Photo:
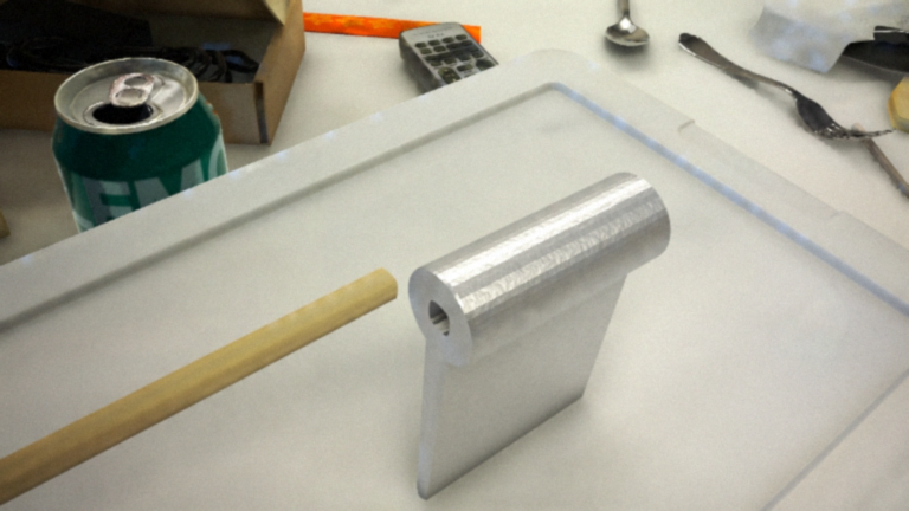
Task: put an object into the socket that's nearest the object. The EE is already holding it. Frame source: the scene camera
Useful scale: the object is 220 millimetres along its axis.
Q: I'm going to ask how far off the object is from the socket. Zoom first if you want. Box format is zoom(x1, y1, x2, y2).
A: zoom(290, 110, 520, 340)
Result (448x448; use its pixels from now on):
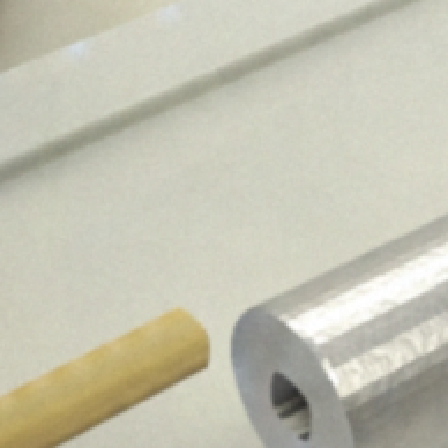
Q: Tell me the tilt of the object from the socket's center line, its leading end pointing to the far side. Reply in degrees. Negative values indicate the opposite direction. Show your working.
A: Leading end at [193, 336]
10 mm back along its center line: [98, 385]
If it were straight, that would be at [95, 383]
The difference has a component of 1.6 px to the near side
At about 4.12 px/mm, that's 1.6 / 4.12 = 0.4 mm
Its tail end leans asin(0.4 / 10) = 2° that way, so its leading end points to the far side
Answer: 2
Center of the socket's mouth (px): [290, 406]
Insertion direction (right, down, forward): [0.79, -0.38, 0.48]
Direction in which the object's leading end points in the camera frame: [0.76, -0.40, 0.51]
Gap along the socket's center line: 6.1 mm
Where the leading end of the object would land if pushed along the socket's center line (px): [250, 309]
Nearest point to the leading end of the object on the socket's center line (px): [235, 435]
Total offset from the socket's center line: 9.5 mm
